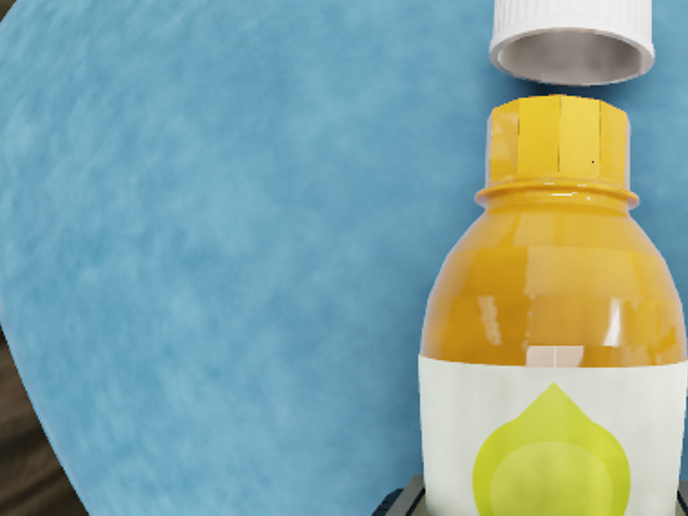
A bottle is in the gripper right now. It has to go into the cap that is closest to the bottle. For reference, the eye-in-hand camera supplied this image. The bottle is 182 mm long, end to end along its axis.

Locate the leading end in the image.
[558, 120]
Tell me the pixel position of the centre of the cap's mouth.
[571, 60]
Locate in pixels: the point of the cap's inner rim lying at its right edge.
[644, 65]
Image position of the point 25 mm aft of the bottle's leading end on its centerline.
[557, 213]
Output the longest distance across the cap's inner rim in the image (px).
147
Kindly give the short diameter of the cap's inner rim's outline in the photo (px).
52
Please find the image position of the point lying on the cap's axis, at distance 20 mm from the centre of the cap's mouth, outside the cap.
[569, 129]
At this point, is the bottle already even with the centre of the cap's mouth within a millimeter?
no
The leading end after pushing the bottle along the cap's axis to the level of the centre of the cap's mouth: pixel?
[560, 60]
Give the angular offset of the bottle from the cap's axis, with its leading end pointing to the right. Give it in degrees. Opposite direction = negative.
0
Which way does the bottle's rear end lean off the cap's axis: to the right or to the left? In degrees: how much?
0°
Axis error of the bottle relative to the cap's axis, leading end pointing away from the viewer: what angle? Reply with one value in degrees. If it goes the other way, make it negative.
4
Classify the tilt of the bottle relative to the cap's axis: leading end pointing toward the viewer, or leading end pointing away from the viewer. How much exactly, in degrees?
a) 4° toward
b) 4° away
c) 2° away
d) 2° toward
b
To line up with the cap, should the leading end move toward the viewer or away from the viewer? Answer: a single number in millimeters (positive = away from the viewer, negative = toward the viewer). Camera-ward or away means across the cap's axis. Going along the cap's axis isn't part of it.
0.1
